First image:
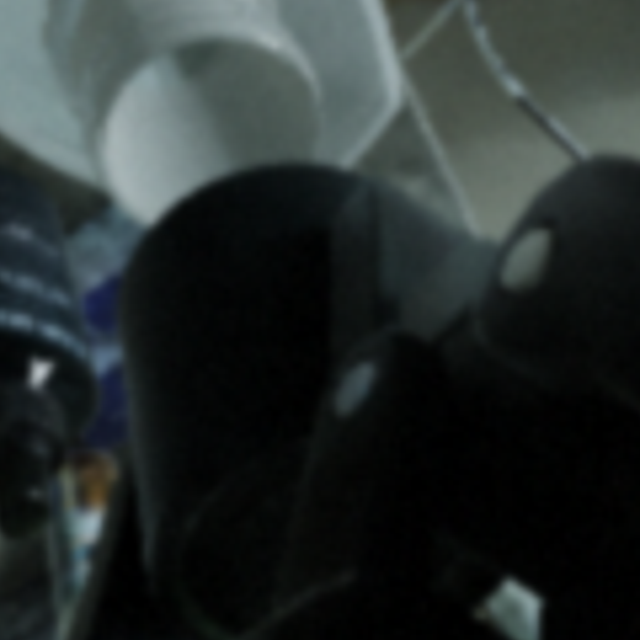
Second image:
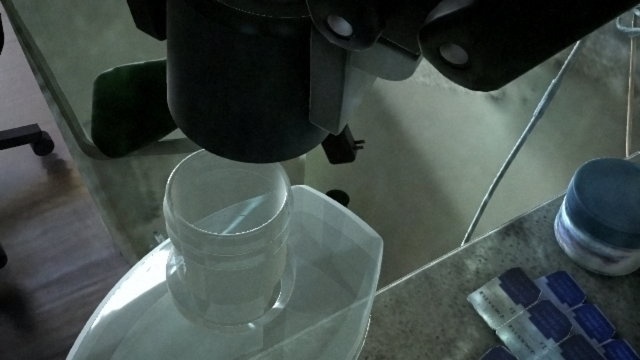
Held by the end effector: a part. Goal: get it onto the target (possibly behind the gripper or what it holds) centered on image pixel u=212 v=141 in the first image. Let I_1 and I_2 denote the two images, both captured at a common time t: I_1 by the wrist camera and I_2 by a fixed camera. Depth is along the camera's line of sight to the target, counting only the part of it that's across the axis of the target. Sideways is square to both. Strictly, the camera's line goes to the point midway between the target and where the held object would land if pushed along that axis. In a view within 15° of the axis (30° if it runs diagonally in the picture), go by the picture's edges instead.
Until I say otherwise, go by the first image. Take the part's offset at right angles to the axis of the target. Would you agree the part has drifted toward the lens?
No

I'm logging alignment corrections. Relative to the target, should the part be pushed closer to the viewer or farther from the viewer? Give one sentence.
It should be pushed closer to the viewer.

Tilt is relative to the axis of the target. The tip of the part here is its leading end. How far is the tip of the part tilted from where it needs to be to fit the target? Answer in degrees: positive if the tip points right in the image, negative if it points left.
+6°

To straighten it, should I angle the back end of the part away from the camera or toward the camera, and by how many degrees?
Toward the camera, 3 degrees

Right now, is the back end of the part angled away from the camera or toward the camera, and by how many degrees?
Away from the camera, 3 degrees
